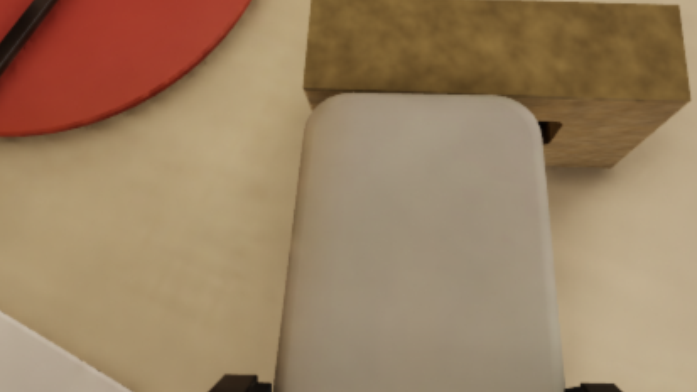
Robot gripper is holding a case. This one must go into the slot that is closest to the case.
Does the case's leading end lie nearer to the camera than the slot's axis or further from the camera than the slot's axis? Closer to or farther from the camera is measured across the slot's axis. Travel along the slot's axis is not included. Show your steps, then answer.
Leading end at (422, 110), slot at (454, 130)
Gap along the axis ≈ 3.5 mm
Pushed straight in, it lands at (422, 97)
Its miss has a component of 32.1 px nearer to the camera
Scale that way ≈ 1.2 px/mm
Offset = 32.1 / 1.2 = 26.8 mm
Final answer: nearer
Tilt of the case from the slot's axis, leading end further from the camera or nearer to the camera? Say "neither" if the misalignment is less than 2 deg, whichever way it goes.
further
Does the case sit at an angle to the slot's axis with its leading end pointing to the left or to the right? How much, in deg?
1 deg left
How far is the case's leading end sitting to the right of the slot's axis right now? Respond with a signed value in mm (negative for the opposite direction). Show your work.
Leading end at (422, 110), slot at (454, 130)
Gap along the axis ≈ 3.5 mm
Pushed straight in, it lands at (422, 97)
Its miss has a component of 32.2 px to the left
Scale that way ≈ 3.69 px/mm
Offset = 32.2 / 3.69 = 8.7 mm
Final answer: -8.7
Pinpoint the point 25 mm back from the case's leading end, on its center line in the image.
(420, 203)
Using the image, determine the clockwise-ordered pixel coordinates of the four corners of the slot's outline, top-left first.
(350, 114), (565, 121), (548, 145), (356, 138)
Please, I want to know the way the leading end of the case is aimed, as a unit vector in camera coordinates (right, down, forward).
[0.04, -0.85, 0.53]
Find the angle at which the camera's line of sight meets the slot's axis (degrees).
72
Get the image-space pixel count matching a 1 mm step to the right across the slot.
3.5
